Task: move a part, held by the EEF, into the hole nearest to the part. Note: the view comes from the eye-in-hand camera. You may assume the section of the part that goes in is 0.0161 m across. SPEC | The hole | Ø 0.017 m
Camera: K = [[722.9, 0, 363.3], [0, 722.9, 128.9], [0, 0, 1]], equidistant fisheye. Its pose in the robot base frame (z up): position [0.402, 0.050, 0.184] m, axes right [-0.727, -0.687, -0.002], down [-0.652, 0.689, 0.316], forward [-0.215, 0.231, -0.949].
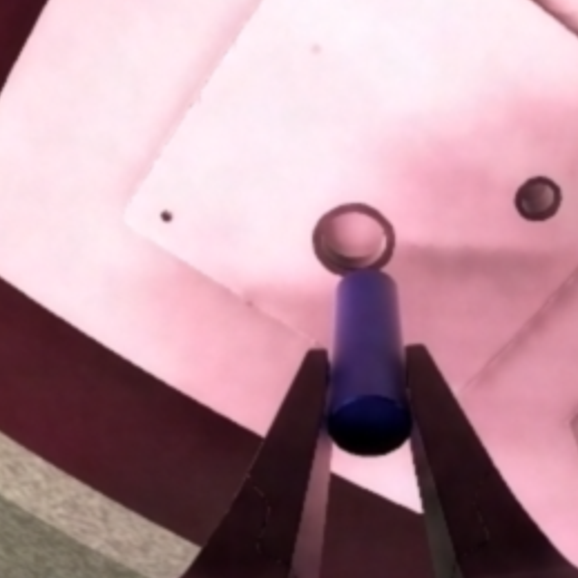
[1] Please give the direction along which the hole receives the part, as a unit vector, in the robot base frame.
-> [0.00, 0.00, -1.00]
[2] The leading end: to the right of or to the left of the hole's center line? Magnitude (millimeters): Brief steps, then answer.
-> Leading end at [367, 295], hole at [353, 242]
Gap along the axis ≈ 16.8 mm
Pushed straight in, it lands at [367, 262]
Its miss has a component of 13.6 px right
Scale that way ≈ 3.78 px/mm
Offset = 13.6 / 3.78 = 3.6 mm
Answer: 3.6 mm right
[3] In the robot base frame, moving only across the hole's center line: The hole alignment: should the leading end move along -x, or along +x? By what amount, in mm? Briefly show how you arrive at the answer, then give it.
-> Move right ≈ -3.6 mm, along [-0.74, -0.68, 0.00]
Move to the far side ≈ -6.2 mm, along [-0.68, 0.74, 0.00]
x: -3.6 × -0.74 + -6.2 × -0.68 = 6.9 mm
Answer: 6.9 mm +x
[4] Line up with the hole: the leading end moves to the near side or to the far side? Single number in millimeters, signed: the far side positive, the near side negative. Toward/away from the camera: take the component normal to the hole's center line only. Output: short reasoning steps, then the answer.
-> Leading end at [367, 295], hole at [353, 242]
Gap along the axis ≈ 16.8 mm
Pushed straight in, it lands at [367, 262]
Its miss has a component of 20.5 px to the far side
Scale that way ≈ 3.32 px/mm
Offset = 20.5 / 3.32 = 6.2 mm
Answer: -6.2
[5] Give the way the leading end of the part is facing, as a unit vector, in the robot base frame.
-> [-0.01, 0.01, -1.00]
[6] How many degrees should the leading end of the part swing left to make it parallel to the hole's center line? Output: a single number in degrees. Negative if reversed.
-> 0
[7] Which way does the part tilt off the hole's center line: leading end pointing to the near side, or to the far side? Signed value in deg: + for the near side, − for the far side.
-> -1
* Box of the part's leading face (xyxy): [334, 267, 399, 322]
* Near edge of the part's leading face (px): [367, 267]
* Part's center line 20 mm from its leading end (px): [367, 341]
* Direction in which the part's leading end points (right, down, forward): [0.00, -0.30, 0.95]
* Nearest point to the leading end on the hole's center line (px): [352, 273]
